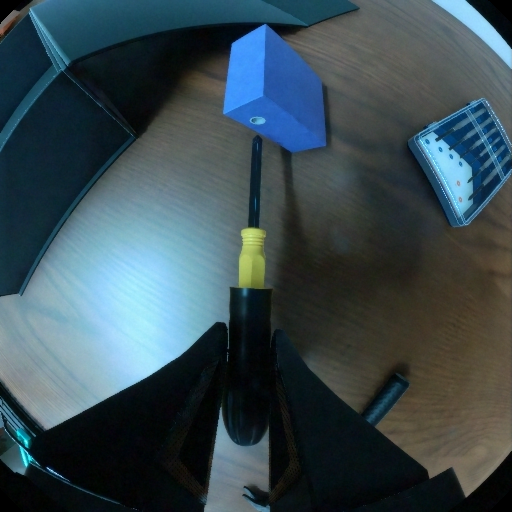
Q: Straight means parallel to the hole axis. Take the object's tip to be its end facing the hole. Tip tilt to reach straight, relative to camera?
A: 8° toward the camera.
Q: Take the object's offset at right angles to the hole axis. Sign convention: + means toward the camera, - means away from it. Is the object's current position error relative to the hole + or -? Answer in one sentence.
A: The error is -.
